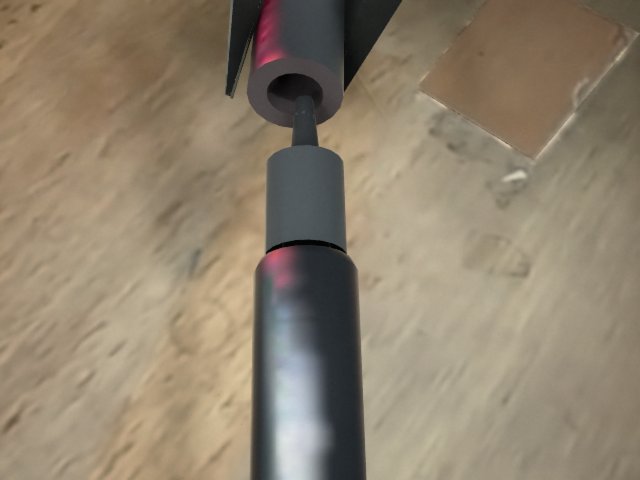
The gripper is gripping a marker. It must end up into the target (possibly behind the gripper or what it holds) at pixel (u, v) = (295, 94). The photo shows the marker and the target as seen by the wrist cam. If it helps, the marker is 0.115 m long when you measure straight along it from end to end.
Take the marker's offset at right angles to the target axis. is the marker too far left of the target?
no
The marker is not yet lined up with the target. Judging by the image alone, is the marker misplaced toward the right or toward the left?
Toward the right
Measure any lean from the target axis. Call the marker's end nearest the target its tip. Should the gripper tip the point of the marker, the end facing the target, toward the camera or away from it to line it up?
Away from it
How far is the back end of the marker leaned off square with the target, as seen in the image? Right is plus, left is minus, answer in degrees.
3.1°
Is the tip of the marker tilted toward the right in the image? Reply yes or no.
no
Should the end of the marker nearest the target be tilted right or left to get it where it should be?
right
